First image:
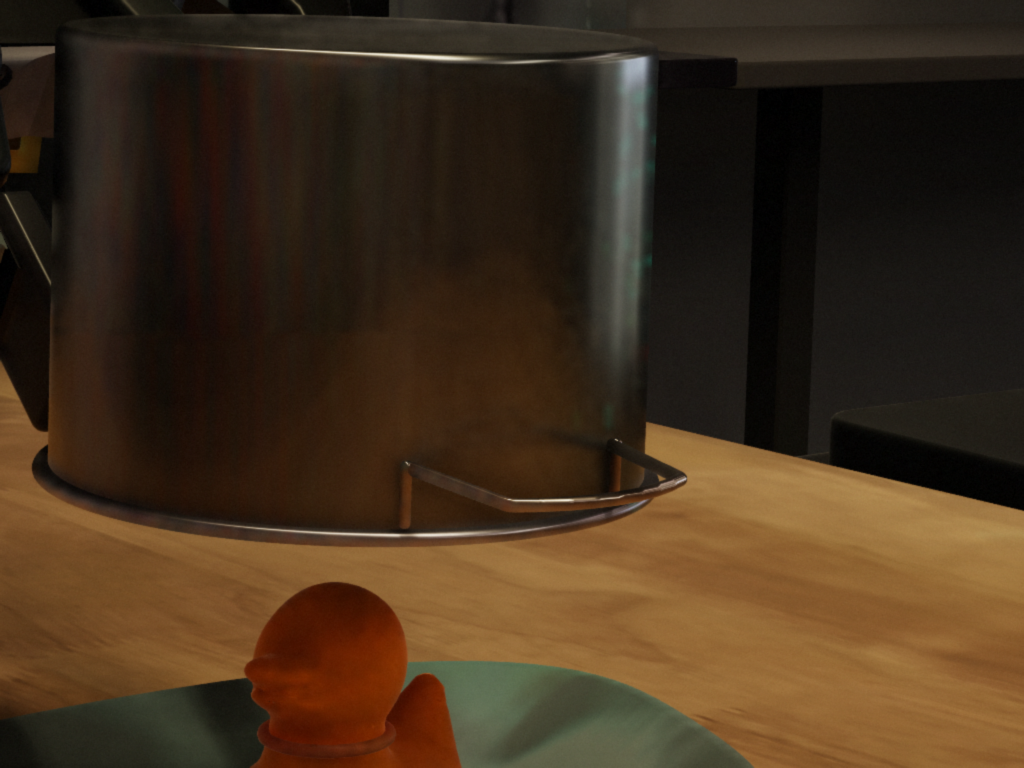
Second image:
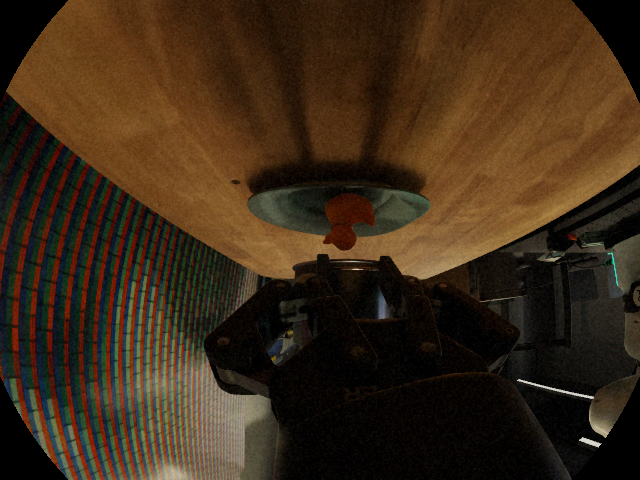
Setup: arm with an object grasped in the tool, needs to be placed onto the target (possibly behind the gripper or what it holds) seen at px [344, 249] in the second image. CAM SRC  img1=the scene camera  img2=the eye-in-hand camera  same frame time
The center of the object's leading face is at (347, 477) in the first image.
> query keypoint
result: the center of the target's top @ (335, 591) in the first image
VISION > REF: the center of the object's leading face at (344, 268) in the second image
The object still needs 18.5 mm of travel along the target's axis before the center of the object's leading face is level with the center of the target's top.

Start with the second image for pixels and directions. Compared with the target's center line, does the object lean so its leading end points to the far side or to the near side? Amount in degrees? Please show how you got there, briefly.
If it were straight, the object would be seen about 80° from end-on
It's seen about 80° from end-on
Its tail end leans 80 - 80 = 0°
Final answer: 0°
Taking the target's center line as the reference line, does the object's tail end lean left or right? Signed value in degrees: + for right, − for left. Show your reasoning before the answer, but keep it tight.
Leading end at (344, 268)
20 mm back along its center line: (344, 290)
If it were straight, that would be at (343, 290)
The difference has a component of 0.1 px right
At about 1.09 px/mm, that's 0.1 / 1.09 = 0.1 mm
Its tail end leans asin(0.1 / 20) = 0° that way
Final answer: 0
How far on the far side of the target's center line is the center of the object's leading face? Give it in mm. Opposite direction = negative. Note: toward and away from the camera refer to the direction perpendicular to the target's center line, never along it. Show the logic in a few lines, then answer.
The second image: leading end at (344, 268), target at (344, 249)
The first image: leading end at (347, 477), target at (335, 591)
Let g be the gap along the axis, d the offset away from the second image's camera, and s the offset to the right in the second image
s ≈ 0.0 mm
In the second image it looks 18.5 mm out along the axis: 0.97 g + 0.26 d = 18.5
In the first image it looks 1.5 mm across the axis (right is positive): 0.62 d + 0.78 s = 1.5
Solving: g = 18.4 mm, d = 2.4 mm
Final answer: 2.4
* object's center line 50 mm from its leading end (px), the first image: (355, 153)
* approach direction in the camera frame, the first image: [-0.03, 0.99, 0.17]
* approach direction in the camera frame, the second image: [0.03, -0.96, 0.29]
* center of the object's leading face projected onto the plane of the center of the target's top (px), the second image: (344, 249)
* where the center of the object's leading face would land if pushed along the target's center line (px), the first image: (345, 594)
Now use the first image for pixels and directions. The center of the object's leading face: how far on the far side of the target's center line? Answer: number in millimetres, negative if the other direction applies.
-1.9
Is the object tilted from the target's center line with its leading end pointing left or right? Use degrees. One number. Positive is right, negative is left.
-1
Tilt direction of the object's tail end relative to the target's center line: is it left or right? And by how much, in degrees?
right, 1°
